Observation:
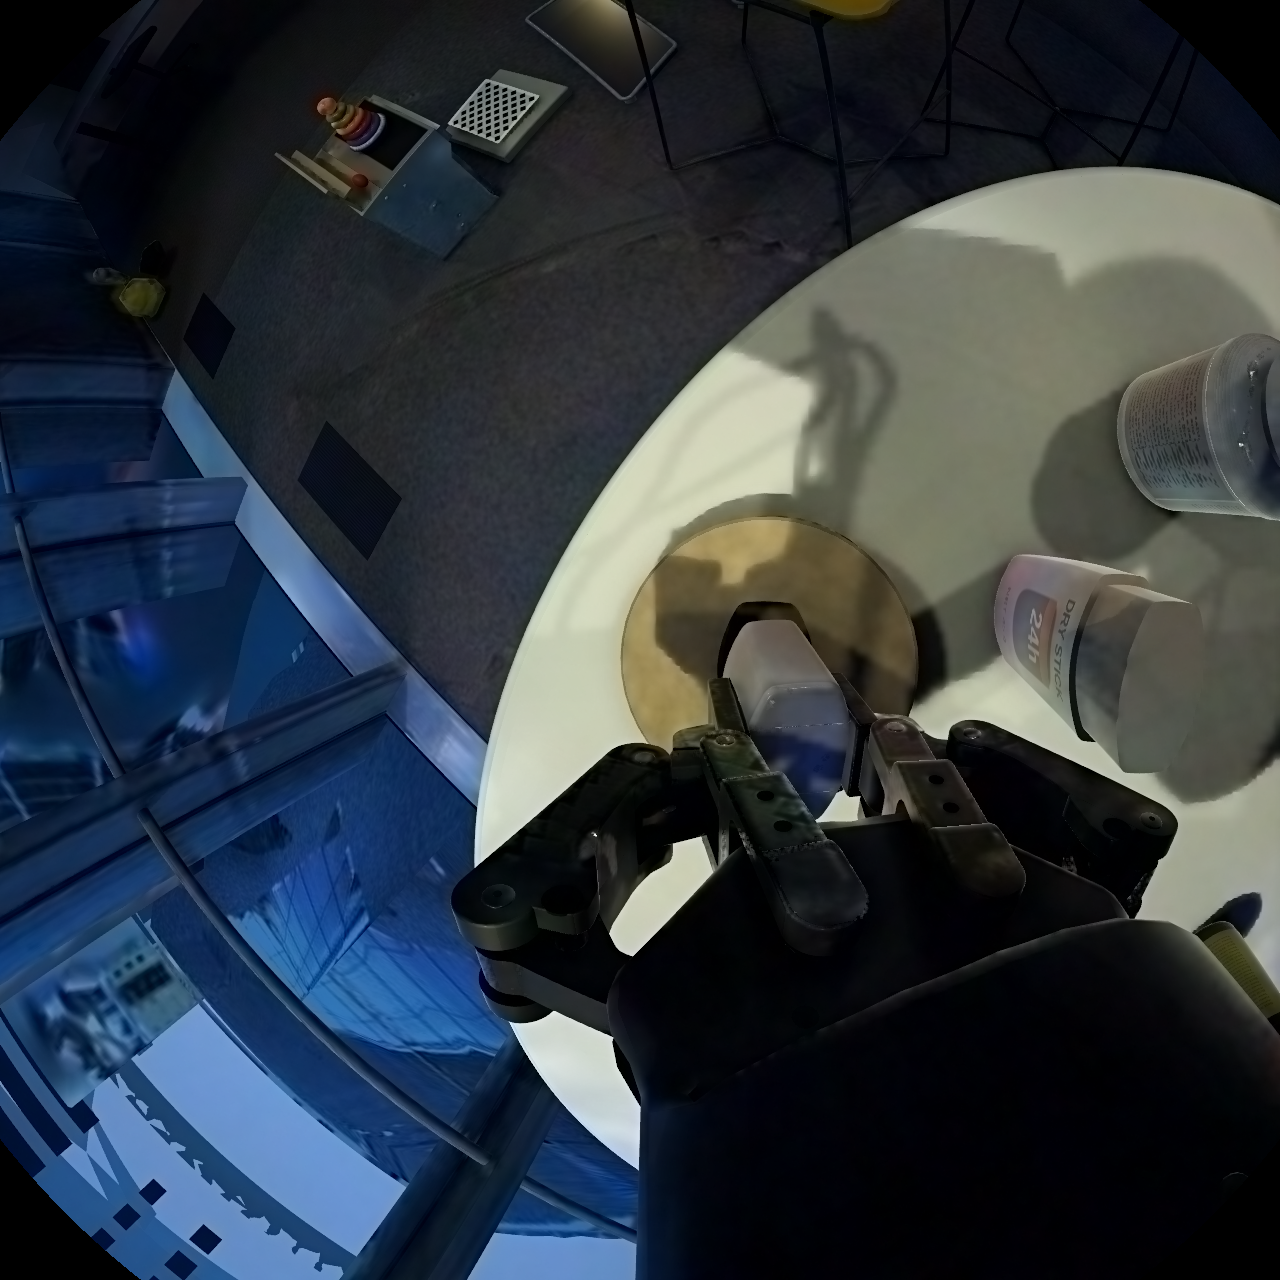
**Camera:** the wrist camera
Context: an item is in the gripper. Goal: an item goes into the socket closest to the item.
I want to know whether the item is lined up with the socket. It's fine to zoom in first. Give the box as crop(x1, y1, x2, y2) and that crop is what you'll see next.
crop(660, 550, 900, 790)
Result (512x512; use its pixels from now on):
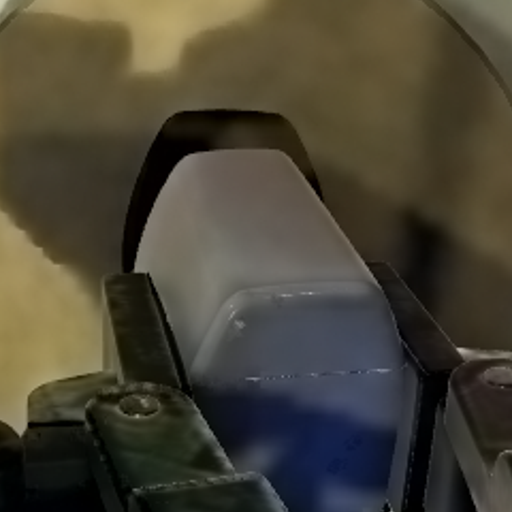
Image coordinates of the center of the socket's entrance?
(225, 262)
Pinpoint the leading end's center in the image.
(227, 288)
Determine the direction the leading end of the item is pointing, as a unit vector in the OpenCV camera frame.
[0.01, -0.41, 0.91]
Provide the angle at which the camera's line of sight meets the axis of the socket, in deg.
17.3°
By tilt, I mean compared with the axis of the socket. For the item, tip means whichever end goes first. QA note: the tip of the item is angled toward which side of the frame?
Left
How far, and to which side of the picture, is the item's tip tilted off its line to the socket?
19.1° to the left
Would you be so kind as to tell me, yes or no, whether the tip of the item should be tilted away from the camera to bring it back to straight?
Yes
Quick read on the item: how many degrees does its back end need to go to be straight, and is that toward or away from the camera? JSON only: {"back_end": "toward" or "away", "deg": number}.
{"back_end": "toward", "deg": 6.8}
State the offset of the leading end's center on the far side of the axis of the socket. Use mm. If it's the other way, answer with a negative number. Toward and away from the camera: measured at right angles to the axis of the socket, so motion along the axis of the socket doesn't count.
+0.7
